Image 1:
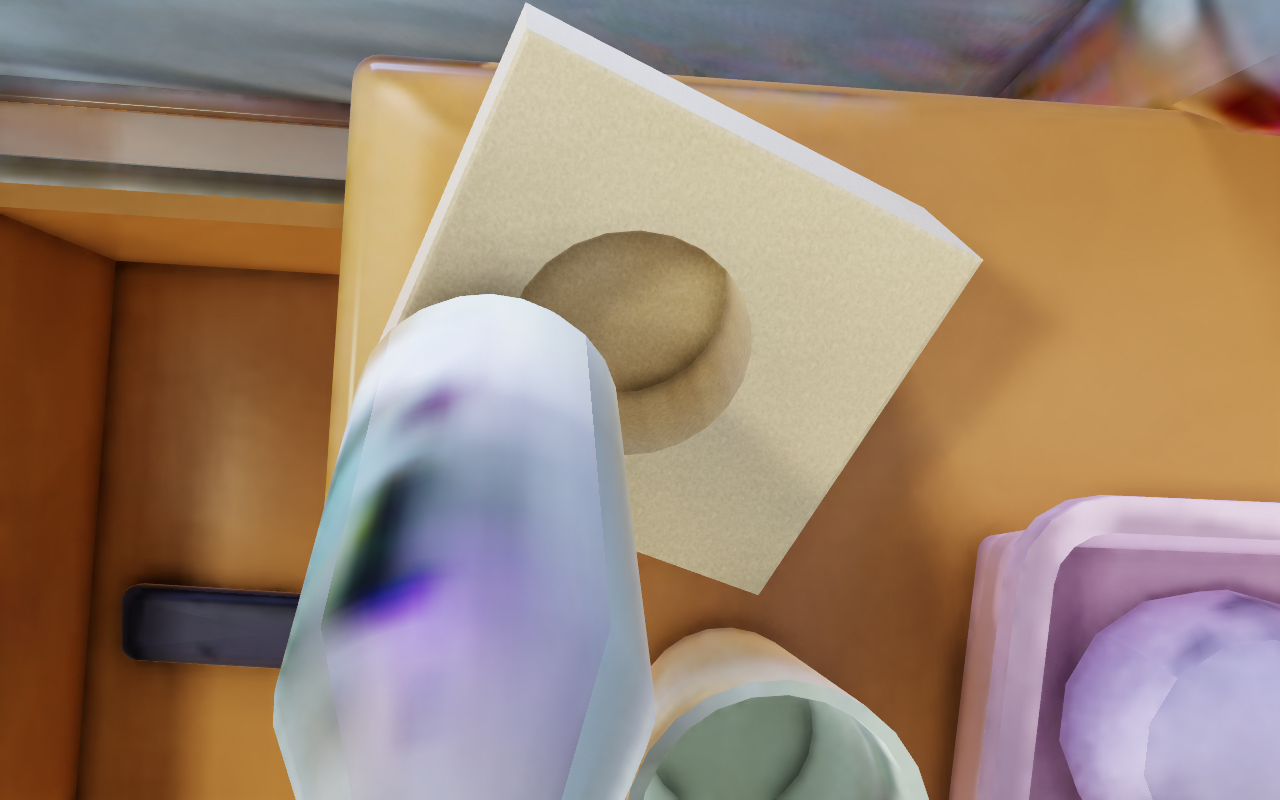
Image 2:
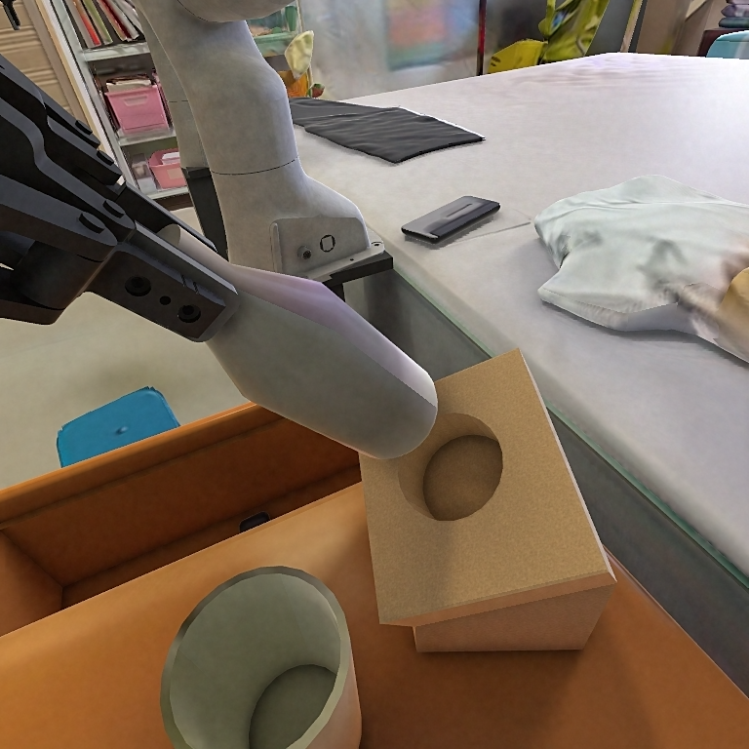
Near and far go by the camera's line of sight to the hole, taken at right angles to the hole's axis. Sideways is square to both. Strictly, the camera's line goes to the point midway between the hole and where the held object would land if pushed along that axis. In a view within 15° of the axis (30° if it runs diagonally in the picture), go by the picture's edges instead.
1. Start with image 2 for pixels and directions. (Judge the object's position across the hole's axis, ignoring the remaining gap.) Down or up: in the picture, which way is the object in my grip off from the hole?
up
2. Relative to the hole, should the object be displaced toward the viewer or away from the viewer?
Toward the viewer
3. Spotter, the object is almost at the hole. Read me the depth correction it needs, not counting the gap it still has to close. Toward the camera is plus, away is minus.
+33.5 mm
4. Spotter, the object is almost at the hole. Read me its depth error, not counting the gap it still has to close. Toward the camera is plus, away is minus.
-33.5 mm
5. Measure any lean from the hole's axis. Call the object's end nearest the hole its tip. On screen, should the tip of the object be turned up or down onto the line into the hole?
down
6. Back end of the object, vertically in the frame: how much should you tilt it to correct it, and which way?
5°, up
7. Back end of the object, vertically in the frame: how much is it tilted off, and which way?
5°, down
